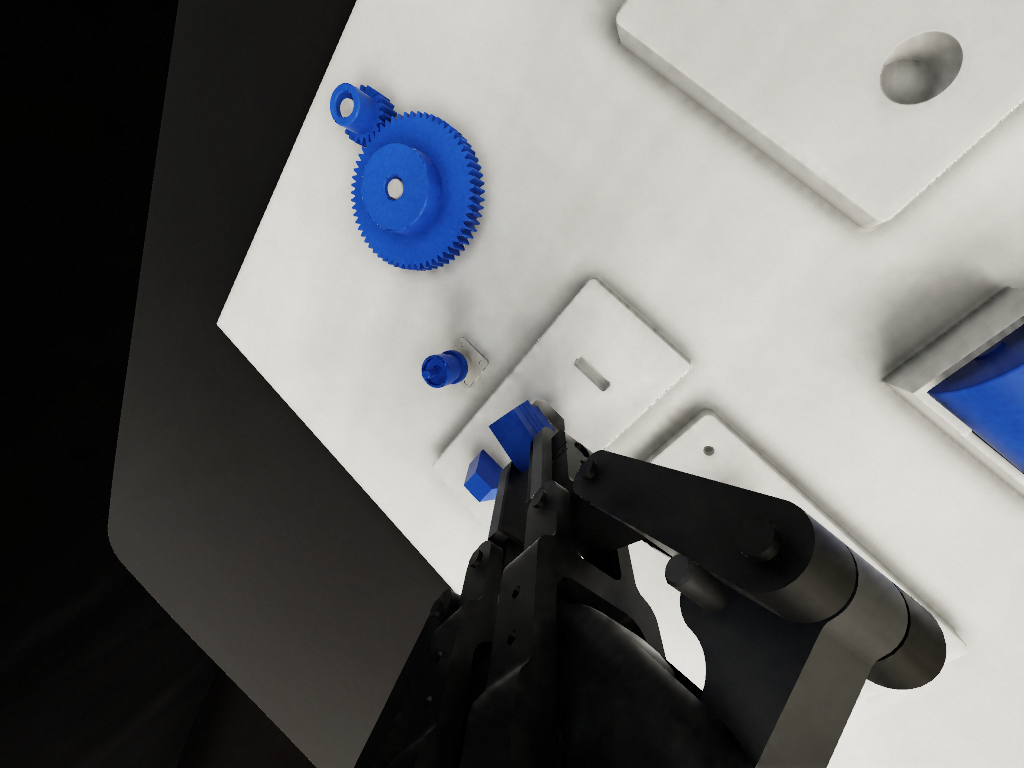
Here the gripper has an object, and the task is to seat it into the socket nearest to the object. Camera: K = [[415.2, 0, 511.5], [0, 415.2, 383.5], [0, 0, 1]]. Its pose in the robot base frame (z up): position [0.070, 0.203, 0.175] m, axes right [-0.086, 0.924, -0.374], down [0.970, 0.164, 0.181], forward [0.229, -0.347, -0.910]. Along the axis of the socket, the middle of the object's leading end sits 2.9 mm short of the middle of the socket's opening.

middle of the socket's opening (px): (546, 417)
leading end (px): (538, 423)
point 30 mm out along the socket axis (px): (521, 439)
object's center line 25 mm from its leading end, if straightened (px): (517, 441)
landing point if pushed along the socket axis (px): (541, 421)

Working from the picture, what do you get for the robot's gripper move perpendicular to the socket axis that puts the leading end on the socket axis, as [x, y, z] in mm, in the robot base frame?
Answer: [-2.0, 2.2, 0.0]

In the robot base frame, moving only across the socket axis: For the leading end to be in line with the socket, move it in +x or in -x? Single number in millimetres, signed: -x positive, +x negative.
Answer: 2

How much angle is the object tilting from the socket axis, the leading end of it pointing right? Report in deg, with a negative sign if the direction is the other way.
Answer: 0

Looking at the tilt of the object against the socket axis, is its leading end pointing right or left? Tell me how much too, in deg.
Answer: 0°

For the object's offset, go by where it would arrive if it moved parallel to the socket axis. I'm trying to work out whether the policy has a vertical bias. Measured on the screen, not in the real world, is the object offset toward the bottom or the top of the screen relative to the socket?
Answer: Bottom

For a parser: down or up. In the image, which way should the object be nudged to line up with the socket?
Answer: up

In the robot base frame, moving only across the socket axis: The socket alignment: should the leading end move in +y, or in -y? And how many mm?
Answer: +y, 2 mm

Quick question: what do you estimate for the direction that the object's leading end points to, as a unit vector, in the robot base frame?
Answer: [0.01, -0.01, -1.00]

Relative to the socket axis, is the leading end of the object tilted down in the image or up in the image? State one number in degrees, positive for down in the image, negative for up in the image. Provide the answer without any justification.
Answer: 0
